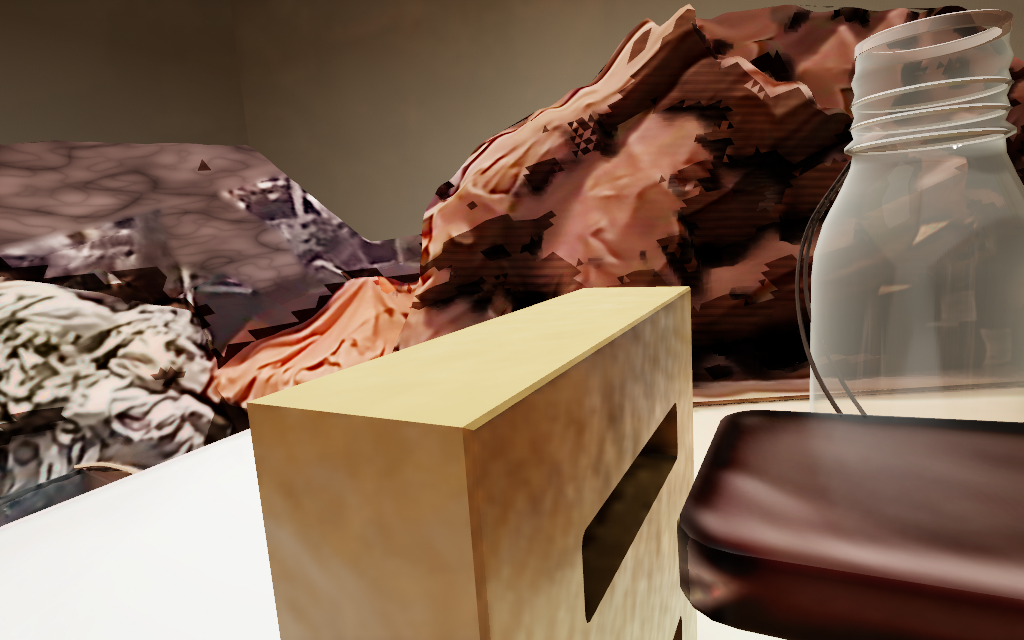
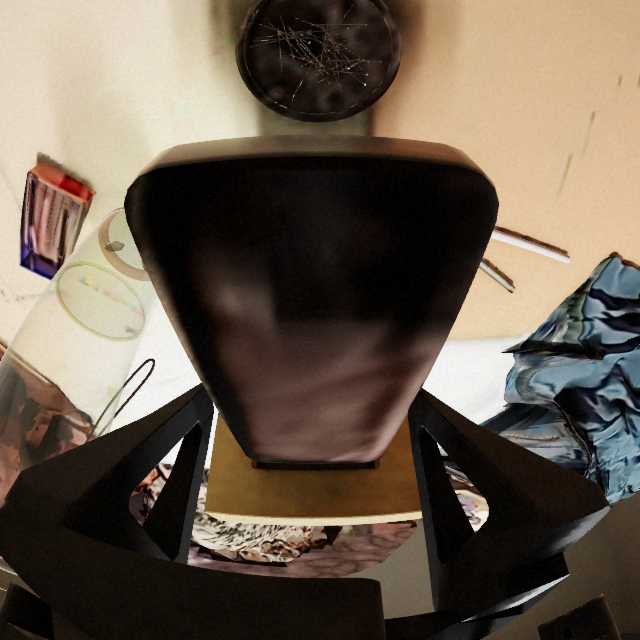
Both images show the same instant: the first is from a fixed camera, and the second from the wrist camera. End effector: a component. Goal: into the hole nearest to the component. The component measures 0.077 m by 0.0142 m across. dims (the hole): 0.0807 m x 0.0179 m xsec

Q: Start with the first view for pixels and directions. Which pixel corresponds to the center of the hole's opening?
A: [642, 486]
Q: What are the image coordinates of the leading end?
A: [702, 485]
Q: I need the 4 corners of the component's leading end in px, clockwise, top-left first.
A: [720, 412], [722, 460], [674, 598], [670, 525]
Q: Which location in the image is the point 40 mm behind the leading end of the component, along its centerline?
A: [917, 509]
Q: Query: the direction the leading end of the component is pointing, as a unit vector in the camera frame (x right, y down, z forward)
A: [-0.89, 0.02, 0.46]
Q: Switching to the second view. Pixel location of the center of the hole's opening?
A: [315, 457]
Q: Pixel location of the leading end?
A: [314, 453]
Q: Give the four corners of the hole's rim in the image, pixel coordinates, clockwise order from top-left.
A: [253, 443], [377, 442], [380, 468], [250, 468]
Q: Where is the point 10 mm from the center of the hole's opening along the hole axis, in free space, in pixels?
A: [315, 452]
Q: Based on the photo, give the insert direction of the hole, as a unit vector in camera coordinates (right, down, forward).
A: [-0.01, 0.68, 0.73]
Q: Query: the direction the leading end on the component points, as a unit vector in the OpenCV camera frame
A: [-0.01, 0.66, 0.75]
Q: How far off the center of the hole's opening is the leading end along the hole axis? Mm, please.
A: 13.6 mm
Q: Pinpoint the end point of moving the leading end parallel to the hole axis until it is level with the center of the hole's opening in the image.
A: [314, 460]
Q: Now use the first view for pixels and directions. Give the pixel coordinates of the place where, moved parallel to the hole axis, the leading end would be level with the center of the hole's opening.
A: [643, 477]
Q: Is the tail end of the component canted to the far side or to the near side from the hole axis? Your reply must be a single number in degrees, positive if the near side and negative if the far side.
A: 1
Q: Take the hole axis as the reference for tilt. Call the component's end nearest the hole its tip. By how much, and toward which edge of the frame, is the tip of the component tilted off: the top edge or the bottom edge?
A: 2° toward the bottom edge
